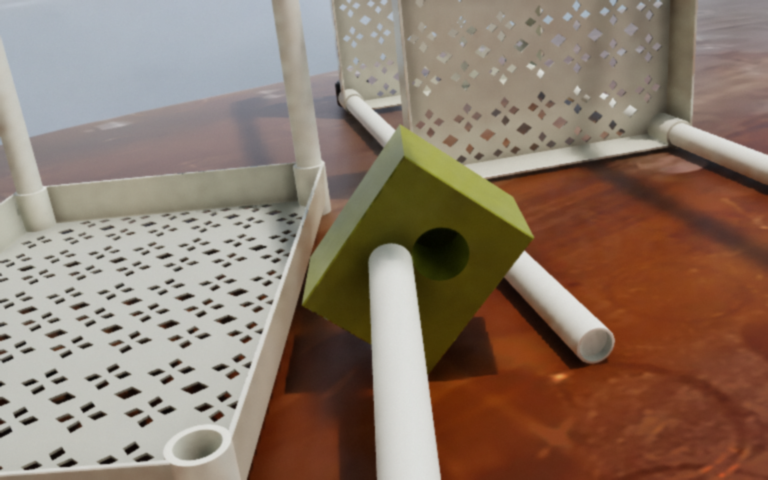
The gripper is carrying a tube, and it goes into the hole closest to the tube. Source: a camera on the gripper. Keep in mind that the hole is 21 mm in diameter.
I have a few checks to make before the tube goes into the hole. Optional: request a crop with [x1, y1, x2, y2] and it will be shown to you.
[290, 180, 520, 410]
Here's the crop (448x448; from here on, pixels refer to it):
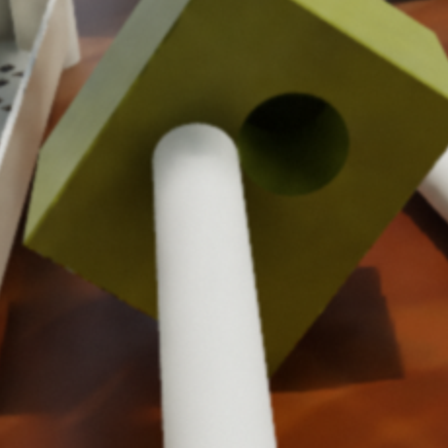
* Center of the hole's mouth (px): (293, 145)
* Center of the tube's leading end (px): (195, 159)
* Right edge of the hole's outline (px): (349, 137)
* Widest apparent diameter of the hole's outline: 113 px
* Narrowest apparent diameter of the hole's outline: 102 px
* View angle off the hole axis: 23 degrees
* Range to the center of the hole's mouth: 28.8 cm
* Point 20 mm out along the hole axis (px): (302, 189)
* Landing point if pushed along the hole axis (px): (194, 145)
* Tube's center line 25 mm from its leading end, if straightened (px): (198, 218)
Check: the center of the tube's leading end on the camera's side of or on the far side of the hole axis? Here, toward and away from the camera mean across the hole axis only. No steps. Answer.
Camera's side
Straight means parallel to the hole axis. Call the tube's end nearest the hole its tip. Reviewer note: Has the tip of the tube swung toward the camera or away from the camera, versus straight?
The tip has swung 9° toward the camera.
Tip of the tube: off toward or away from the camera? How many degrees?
Toward, 9°
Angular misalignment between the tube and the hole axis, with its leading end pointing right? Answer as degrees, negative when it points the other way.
0
